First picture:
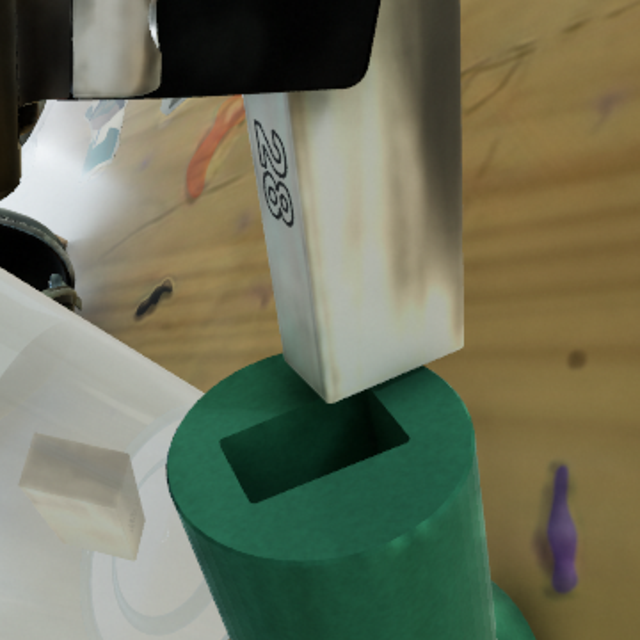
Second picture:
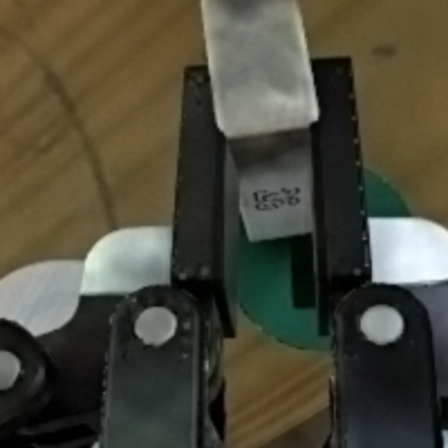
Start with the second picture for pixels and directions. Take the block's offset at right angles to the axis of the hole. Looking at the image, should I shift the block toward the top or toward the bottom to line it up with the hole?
Shift it toward the bottom of the image.
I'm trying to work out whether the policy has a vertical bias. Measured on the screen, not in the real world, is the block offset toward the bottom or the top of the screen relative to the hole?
Top
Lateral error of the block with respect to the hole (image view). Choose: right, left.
Left
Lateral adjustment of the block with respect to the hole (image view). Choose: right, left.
Right
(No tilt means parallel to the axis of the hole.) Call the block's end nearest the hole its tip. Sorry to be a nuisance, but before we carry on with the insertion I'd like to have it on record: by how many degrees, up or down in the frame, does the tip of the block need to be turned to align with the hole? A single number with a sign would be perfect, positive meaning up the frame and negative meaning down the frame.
+5°
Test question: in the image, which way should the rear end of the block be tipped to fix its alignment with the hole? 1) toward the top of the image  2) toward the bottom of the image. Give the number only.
2
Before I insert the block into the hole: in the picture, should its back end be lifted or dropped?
Dropped
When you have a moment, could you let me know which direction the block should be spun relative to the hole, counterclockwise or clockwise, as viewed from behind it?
Clockwise
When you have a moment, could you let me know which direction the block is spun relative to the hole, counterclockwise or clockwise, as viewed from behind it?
Counterclockwise
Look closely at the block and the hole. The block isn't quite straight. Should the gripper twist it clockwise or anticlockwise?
clockwise
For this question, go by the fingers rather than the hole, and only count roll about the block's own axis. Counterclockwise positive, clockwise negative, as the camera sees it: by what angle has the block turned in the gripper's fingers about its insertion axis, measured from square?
7°
